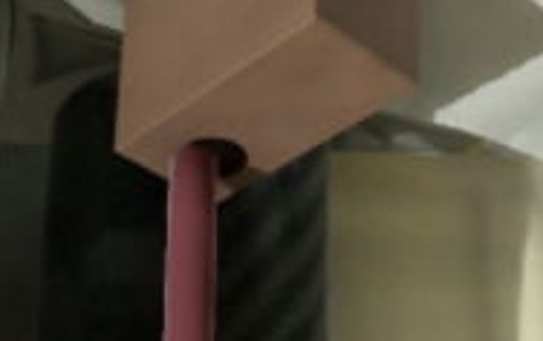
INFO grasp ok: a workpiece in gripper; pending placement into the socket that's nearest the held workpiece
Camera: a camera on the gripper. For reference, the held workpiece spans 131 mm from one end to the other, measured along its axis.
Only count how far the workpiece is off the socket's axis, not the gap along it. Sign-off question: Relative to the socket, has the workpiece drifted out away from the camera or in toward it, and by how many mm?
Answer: In toward the camera, 2.2 mm

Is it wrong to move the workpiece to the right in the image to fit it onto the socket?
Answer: No

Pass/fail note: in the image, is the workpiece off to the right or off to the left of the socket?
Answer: Off to the left

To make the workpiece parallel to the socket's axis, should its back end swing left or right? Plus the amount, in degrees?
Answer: Left, 1.3°
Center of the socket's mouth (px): (213, 158)
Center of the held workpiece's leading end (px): (193, 156)
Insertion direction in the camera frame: [0.06, -0.92, 0.38]
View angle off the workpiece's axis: 54.6°
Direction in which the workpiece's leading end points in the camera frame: [0.04, -0.92, 0.38]
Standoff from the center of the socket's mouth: 1.2 mm
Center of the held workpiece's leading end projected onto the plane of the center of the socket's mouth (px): (194, 150)
